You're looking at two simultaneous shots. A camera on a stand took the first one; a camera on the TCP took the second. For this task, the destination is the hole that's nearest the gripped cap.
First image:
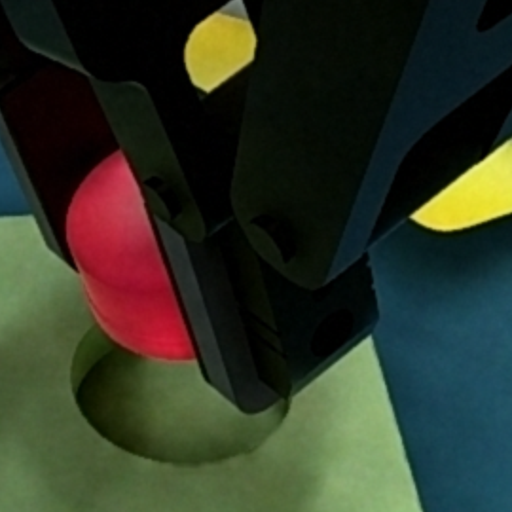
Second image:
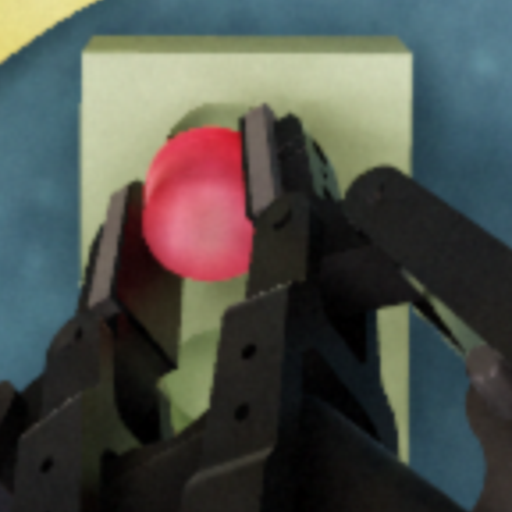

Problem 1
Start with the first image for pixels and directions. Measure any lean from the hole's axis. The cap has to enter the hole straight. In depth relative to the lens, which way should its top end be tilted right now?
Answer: Away from the lens
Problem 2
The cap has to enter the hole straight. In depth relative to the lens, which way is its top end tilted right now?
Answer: Toward the lens
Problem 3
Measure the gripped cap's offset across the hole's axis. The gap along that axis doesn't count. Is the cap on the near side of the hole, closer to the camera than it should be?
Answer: No
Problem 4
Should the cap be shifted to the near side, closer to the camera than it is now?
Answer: Yes
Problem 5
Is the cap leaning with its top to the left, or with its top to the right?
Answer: Top to the left
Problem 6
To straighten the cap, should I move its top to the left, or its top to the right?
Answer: Top to the right
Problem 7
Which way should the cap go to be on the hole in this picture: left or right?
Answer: left
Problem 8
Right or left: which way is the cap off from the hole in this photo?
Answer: It's off to the right.
